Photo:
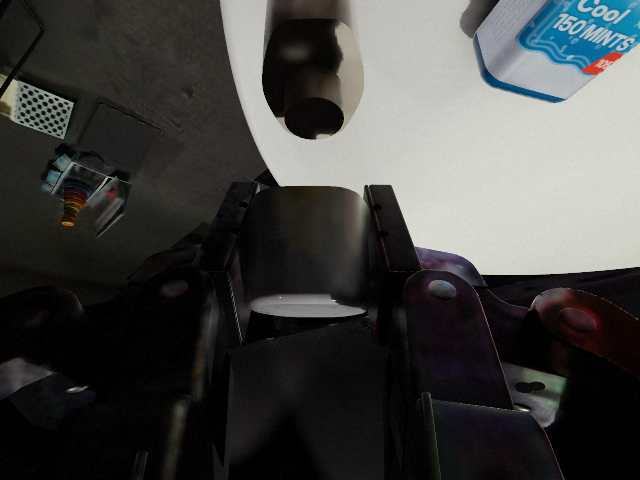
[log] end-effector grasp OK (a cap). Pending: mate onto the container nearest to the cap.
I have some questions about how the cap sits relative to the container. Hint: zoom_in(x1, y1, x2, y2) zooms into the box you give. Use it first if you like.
zoom_in(80, 0, 470, 390)
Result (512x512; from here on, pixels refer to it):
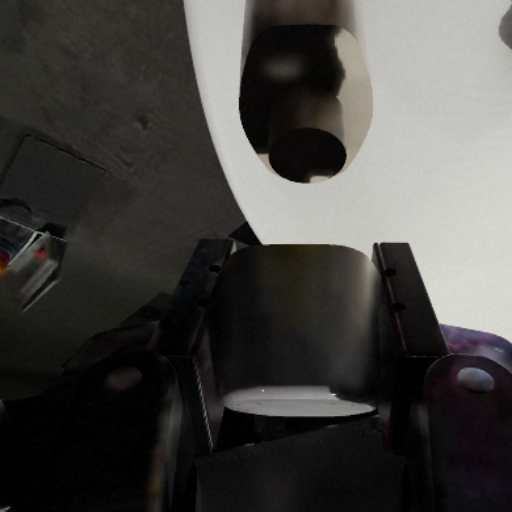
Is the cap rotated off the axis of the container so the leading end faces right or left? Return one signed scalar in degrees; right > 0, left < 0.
1.1
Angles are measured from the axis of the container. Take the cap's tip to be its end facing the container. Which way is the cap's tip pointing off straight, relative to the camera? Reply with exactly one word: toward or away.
toward
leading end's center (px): (302, 291)
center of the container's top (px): (308, 158)
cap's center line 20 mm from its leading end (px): (302, 392)
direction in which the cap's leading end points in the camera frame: [0.00, -0.96, 0.28]
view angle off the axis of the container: 48.1 degrees
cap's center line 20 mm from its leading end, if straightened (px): (304, 390)
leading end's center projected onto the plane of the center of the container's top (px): (301, 157)
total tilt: 6.7 degrees
